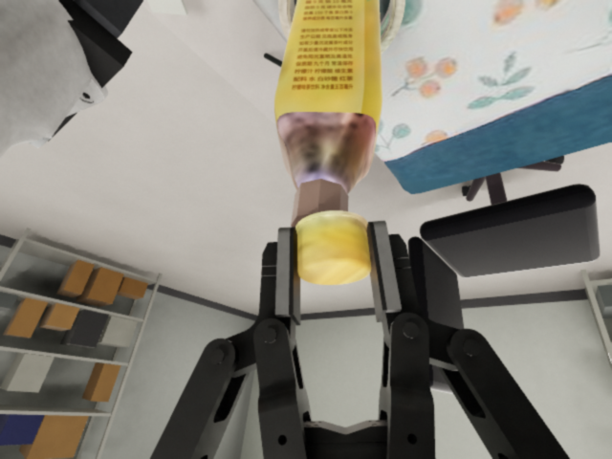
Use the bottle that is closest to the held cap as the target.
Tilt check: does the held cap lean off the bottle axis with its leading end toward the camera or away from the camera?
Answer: toward
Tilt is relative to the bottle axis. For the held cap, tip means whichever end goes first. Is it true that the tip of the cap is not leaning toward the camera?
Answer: No
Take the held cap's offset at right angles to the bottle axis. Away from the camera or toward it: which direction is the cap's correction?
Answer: Away from the camera.
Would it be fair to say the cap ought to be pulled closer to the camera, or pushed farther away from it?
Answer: pushed
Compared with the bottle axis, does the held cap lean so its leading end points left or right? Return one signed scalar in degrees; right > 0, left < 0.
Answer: -7
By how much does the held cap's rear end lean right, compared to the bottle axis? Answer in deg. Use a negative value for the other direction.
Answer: 7
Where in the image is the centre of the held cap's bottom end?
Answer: (331, 228)
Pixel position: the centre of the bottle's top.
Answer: (318, 227)
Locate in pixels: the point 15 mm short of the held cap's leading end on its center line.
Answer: (333, 259)
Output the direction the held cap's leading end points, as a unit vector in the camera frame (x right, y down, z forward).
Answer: [-0.03, -0.89, 0.45]
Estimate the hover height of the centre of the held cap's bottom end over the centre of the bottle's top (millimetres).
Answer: 4
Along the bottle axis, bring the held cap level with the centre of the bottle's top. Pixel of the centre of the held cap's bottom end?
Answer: (331, 221)
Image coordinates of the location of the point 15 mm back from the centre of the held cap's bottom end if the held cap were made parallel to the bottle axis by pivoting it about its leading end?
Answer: (329, 259)
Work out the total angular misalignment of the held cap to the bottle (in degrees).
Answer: 7
